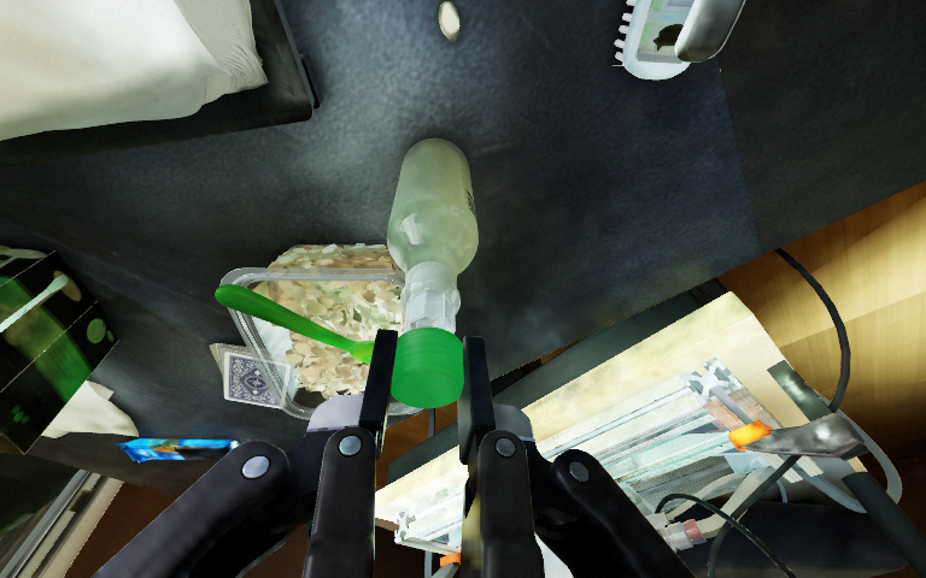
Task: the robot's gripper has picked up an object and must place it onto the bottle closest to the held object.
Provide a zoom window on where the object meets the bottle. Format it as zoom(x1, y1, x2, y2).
zoom(360, 290, 520, 450)
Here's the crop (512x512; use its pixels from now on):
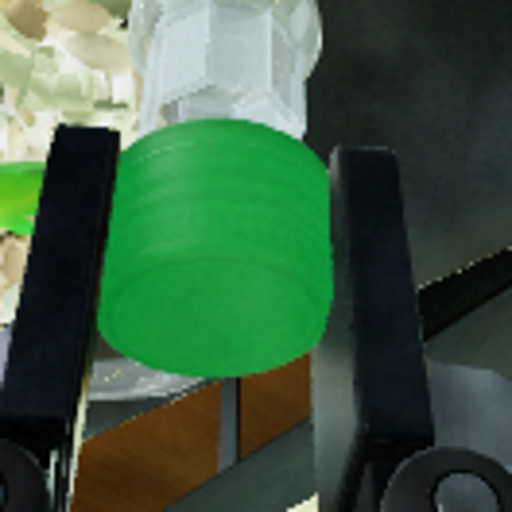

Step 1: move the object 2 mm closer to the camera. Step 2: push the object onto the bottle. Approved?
No. That move goes the wrong way. Move the object 2 mm farther from the camera. Then guide it straight on.

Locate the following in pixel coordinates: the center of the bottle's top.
(220, 136)

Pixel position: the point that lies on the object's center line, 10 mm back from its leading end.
(216, 256)

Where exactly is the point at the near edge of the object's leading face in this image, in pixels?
(221, 108)

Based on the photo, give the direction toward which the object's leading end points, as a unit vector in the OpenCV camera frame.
[-0.05, -0.67, 0.74]

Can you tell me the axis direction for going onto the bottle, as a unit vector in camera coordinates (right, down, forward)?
[-0.04, -0.64, 0.77]

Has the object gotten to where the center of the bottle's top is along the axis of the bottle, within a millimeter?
No

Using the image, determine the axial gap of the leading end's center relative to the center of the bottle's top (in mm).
9

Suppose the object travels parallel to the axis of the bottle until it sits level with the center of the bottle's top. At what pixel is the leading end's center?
(220, 126)
